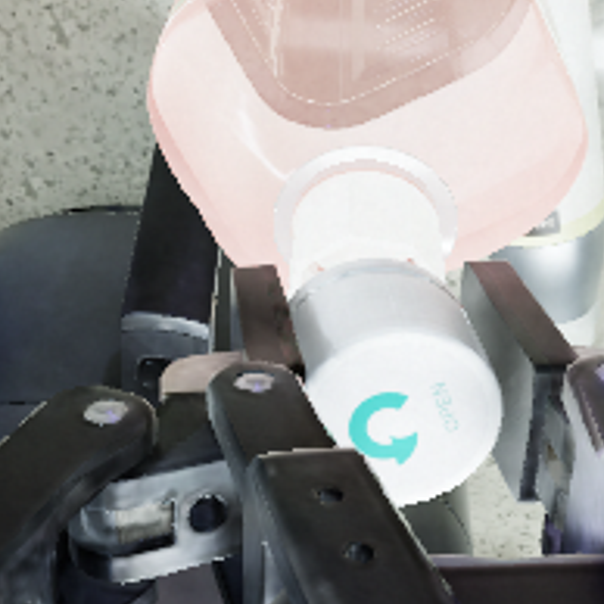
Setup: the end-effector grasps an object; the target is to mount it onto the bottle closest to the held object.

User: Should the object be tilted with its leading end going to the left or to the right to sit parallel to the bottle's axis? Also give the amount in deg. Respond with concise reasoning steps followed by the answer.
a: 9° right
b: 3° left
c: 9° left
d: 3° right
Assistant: Leading end at (369, 343)
20 mm back along its center line: (393, 411)
If it were straight, that would be at (370, 429)
The difference has a component of 23.2 px to the right
At about 7.03 px/mm, that's 23.2 / 7.03 = 3.3 mm
Its rear end leans asin(3.3 / 20) = 9° that way, so its leading end points to the left
So: a

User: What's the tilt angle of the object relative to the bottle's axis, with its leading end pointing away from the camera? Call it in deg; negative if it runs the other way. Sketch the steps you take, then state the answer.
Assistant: Leading end at (369, 343)
20 mm back along its center line: (393, 411)
If it were straight, that would be at (370, 429)
The difference has a component of 15.8 px nearer to the camera
At about 5.05 px/mm, that's 15.8 / 5.05 = 3.1 mm
Its rear end leans asin(3.1 / 20) = 9° that way, so its leading end points further from the camera
So: +9

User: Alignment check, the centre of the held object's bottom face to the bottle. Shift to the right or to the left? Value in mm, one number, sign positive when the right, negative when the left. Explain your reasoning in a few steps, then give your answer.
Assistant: Leading end at (369, 343), bottle at (364, 300)
Gap along the axis ≈ 7.0 mm
Pushed straight on, it lands at (368, 317)
Its miss has a component of 4.0 px to the right
Scale that way ≈ 6.15 px/mm
Offset = 4.0 / 6.15 = 0.7 mm
So: -0.7

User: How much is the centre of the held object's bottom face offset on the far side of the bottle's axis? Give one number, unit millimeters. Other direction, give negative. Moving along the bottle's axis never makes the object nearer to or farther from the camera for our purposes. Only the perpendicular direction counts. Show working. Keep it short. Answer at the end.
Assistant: Leading end at (369, 343), bottle at (364, 300)
Gap along the axis ≈ 7.0 mm
Pushed straight on, it lands at (368, 317)
Its miss has a component of 17.1 px further from the camera
Scale that way ≈ 4.79 px/mm
Offset = 17.1 / 4.79 = 3.6 mm
So: +3.6

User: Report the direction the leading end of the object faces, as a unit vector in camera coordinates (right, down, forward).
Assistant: [0.02, -0.44, 0.90]

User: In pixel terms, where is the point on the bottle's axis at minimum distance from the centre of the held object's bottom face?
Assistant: (364, 326)
